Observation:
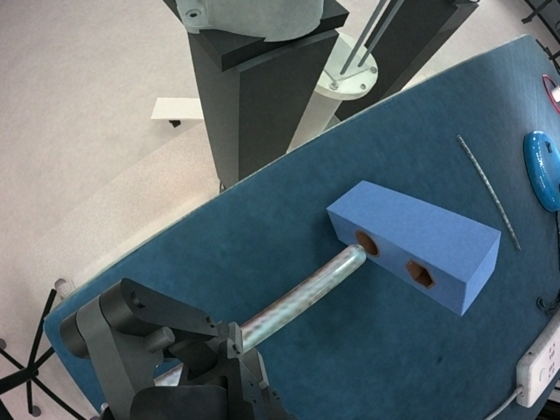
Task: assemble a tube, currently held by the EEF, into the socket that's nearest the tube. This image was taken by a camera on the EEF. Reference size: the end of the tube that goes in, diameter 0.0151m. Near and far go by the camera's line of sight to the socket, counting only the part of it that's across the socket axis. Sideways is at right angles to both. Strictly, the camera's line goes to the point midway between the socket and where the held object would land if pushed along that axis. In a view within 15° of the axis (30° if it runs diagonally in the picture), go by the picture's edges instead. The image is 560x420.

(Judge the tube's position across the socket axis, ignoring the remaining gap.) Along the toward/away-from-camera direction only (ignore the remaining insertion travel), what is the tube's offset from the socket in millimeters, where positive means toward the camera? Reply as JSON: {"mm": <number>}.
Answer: {"mm": 3.0}
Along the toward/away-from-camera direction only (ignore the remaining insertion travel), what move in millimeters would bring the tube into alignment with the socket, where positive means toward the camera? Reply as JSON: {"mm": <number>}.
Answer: {"mm": -3.0}
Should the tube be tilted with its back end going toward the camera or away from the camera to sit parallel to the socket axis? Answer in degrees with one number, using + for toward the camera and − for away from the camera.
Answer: -5
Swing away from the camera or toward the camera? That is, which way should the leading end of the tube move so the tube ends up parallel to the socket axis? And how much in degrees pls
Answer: Toward, 5°
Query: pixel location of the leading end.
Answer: [362, 248]
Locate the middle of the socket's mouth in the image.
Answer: [367, 243]
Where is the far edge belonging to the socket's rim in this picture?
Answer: [363, 247]
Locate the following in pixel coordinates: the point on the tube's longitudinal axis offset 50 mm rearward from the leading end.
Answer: [306, 294]
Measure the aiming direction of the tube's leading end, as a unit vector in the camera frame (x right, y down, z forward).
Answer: [0.80, -0.52, 0.29]
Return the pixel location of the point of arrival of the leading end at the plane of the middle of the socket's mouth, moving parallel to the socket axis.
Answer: [369, 243]
